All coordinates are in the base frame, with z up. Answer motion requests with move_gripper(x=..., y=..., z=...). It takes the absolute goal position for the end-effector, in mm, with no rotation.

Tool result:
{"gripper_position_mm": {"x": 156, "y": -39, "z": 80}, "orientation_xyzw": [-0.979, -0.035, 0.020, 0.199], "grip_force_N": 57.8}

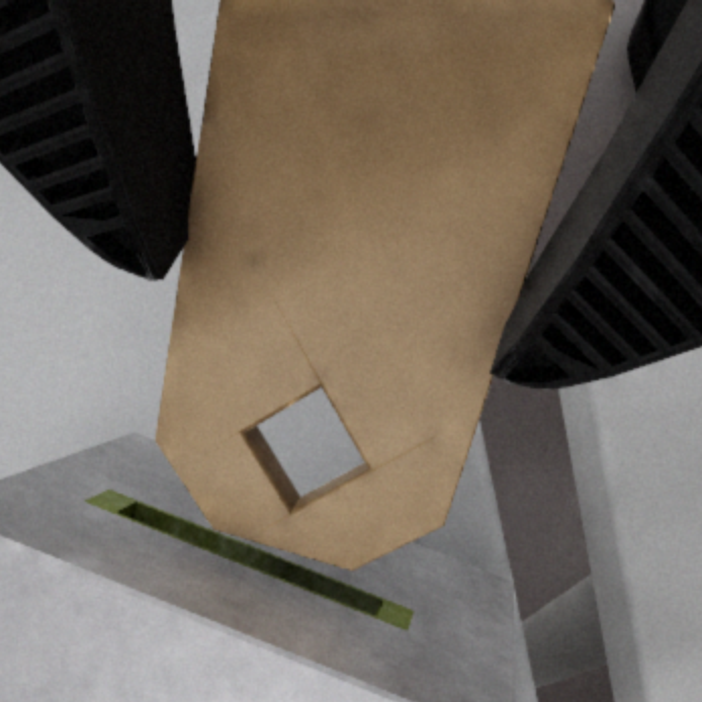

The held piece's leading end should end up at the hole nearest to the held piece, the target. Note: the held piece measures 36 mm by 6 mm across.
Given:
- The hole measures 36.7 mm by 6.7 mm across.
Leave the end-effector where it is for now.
move_gripper(x=156, y=-39, z=80)
